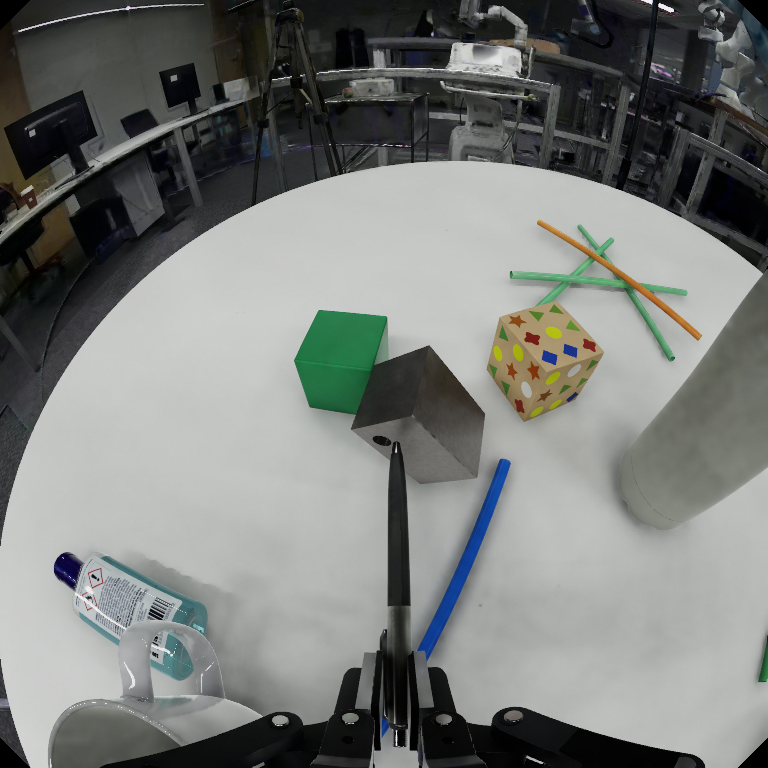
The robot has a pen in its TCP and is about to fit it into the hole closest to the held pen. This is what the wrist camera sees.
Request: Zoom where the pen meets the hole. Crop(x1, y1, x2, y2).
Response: crop(350, 400, 450, 500)
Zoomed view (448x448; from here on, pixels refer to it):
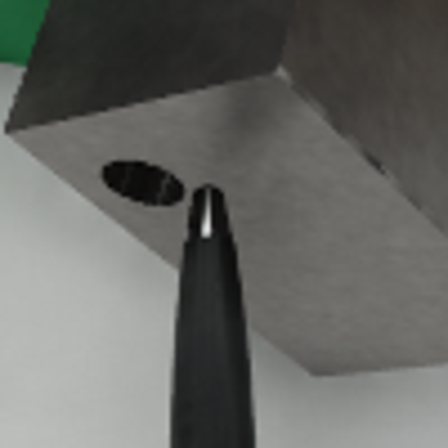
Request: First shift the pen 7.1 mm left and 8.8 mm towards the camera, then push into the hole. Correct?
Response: Not yet. That move goes the wrong way. Tilt the pen's tail end 13.8° left and 5.4° away from the camera, pivoting on its leading end. Move the pen 7.1 mm left and 8.8 mm away from the camera. Then push it straight in.
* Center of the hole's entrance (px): [143, 183]
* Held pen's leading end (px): [207, 190]
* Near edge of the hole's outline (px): [148, 163]
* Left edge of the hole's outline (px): [100, 171]
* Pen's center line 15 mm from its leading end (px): [210, 314]
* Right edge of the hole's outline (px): [185, 195]
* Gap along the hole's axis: 3.4 mm
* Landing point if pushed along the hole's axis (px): [215, 164]
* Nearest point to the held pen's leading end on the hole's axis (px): [135, 208]
